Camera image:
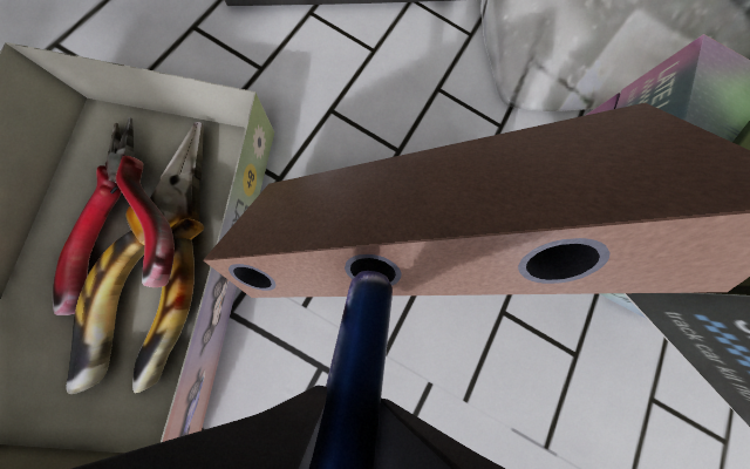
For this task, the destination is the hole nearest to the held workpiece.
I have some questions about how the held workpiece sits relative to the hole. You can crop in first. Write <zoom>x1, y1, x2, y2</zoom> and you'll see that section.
<zoom>220, 159, 530, 469</zoom>
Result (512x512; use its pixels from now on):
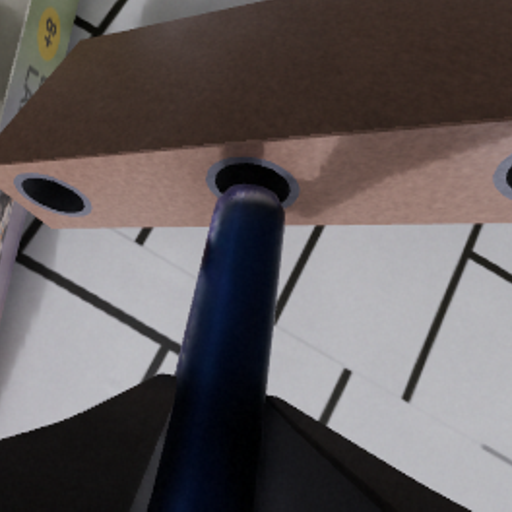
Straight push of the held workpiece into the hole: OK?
No. Swing the held workpiece's rear end 5° toward the camera, pivoting on its leading end. Then guide it straight in.
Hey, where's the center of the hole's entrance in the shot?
(252, 186)
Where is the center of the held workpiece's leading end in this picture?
(253, 192)
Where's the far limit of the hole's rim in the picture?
(248, 206)
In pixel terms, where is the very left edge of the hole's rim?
(214, 179)
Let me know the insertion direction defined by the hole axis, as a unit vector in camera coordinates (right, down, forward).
[0.15, -0.71, 0.68]
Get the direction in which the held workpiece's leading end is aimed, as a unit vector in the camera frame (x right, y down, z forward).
[0.15, -0.77, 0.62]
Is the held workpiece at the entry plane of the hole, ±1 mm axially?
yes
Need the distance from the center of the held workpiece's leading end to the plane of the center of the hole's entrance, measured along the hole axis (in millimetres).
1.0 mm
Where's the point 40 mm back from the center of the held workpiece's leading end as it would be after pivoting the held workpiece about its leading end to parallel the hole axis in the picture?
(206, 441)
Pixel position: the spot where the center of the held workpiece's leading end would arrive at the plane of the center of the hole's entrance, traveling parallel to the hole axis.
(254, 188)
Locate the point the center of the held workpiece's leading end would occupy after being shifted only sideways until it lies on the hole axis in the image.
(251, 190)
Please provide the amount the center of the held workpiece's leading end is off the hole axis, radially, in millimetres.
0.6 mm
